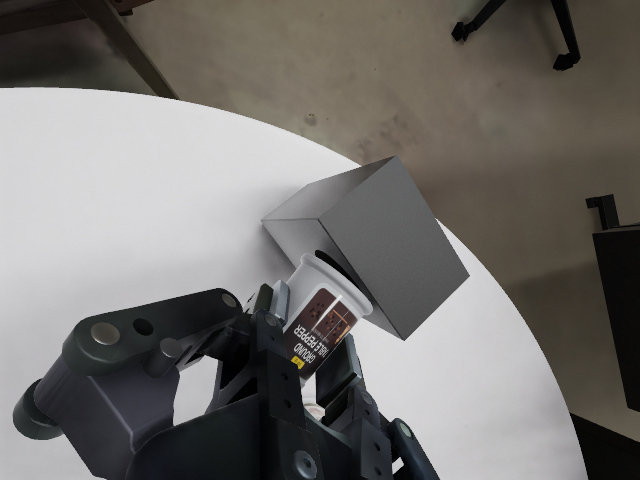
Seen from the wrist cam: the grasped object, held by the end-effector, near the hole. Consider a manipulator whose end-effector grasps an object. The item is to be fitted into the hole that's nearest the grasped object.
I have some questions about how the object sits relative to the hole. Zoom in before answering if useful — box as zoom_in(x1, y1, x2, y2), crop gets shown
zoom_in(220, 190, 400, 370)
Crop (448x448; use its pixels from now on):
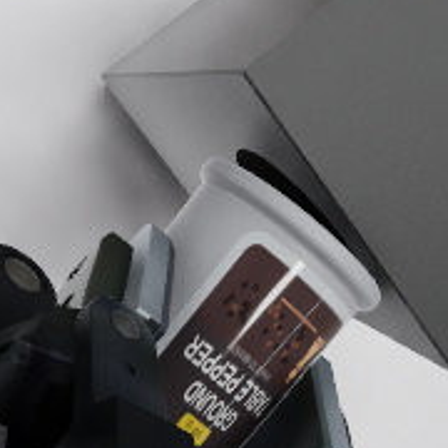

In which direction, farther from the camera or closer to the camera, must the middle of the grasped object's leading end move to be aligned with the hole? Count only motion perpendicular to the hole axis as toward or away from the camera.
farther

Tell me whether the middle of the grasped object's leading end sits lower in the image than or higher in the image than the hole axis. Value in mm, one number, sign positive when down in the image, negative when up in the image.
-1

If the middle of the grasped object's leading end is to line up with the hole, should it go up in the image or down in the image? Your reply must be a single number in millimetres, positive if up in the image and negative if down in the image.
-1

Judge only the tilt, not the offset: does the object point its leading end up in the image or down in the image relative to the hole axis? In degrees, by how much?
9° up

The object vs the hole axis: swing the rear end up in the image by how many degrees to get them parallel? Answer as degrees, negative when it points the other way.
9
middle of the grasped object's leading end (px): [295, 226]
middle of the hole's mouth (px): [302, 228]
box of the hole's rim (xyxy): [236, 148, 374, 306]
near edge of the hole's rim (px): [321, 212]
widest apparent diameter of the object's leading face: 220 px
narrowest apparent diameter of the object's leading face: 35 px
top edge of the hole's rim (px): [236, 151]
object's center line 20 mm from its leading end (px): [231, 303]
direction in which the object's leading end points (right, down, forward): [0.64, -0.74, 0.21]
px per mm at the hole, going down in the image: 4.5
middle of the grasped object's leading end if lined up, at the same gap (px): [286, 241]
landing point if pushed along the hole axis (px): [312, 211]
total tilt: 10°
